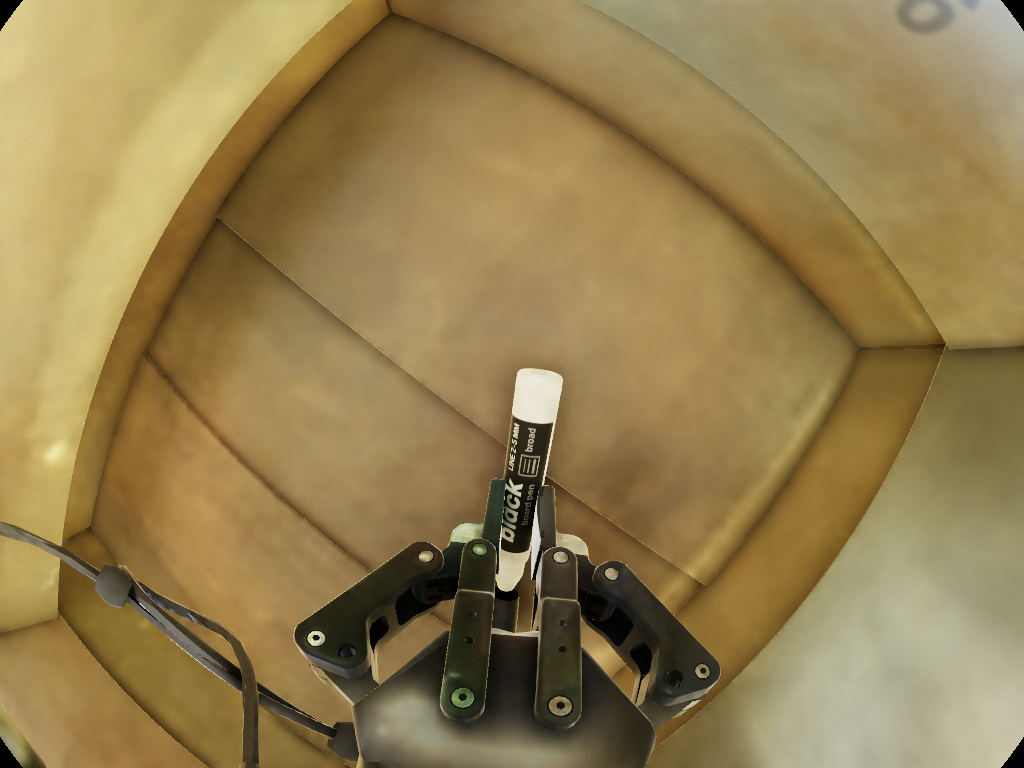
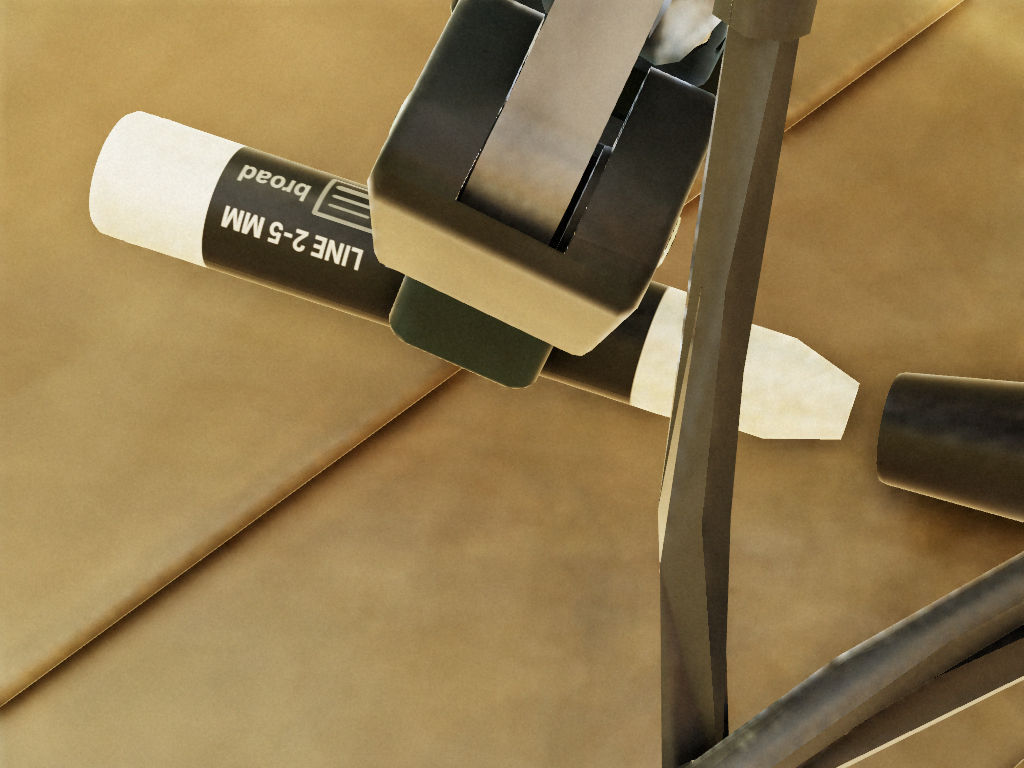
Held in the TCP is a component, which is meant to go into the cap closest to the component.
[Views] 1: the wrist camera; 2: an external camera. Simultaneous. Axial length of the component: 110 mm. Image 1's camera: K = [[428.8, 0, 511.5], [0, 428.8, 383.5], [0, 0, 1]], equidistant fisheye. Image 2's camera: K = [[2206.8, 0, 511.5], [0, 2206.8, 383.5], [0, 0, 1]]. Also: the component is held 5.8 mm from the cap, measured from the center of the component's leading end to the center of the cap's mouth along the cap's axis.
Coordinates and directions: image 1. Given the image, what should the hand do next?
Tilt the component's back end 13.8° further from the camera, pivoting on its leading end. Move the component 2.0 mm further from the camera. Then slide it straight in.
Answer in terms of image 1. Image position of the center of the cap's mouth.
[504, 594]
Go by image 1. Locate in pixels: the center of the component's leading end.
[505, 586]
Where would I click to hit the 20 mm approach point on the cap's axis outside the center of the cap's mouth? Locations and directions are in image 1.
[510, 560]
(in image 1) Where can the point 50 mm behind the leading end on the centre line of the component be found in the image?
[519, 503]
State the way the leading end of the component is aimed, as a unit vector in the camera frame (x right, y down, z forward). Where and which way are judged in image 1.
[-0.13, 0.96, 0.25]
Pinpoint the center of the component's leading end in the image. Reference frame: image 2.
[850, 411]
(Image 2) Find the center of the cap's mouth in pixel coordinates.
[893, 427]
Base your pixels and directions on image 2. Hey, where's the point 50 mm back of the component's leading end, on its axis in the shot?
[506, 298]
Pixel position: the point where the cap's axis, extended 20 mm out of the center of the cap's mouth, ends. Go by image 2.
[751, 402]
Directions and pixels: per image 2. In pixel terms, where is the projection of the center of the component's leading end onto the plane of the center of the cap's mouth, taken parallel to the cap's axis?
[892, 418]
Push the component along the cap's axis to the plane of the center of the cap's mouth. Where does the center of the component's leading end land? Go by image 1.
[504, 595]
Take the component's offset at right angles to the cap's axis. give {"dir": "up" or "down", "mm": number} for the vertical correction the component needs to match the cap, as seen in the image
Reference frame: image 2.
{"dir": "down", "mm": 1.2}
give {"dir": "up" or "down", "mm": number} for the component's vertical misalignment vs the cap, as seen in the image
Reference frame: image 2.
{"dir": "up", "mm": 1.2}
